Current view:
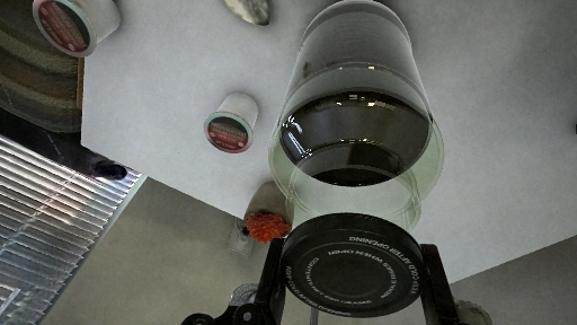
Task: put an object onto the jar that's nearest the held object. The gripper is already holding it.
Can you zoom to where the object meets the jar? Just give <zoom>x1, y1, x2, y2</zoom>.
<zoom>230, 65, 490, 325</zoom>
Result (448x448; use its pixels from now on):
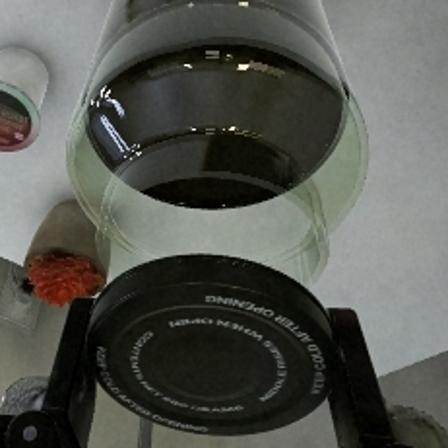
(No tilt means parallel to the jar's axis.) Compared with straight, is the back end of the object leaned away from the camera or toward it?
Toward the camera
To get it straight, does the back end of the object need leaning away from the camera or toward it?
Away from the camera
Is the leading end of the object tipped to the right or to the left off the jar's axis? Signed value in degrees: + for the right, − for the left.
-1
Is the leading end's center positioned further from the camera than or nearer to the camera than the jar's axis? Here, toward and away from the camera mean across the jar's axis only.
further
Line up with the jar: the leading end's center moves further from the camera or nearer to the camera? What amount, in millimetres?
nearer, 25.3 mm
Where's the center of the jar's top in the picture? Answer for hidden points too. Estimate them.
(207, 254)
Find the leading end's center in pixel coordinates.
(206, 340)
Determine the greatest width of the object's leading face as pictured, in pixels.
246 px
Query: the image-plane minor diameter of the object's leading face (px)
154 px
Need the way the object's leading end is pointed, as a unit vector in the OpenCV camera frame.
[0.16, -0.57, 0.81]
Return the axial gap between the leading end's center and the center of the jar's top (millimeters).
10.3 mm
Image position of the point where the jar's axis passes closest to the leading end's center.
(206, 287)
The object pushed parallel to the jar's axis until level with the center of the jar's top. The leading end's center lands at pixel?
(206, 308)
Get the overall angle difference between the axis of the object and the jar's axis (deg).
7 degrees
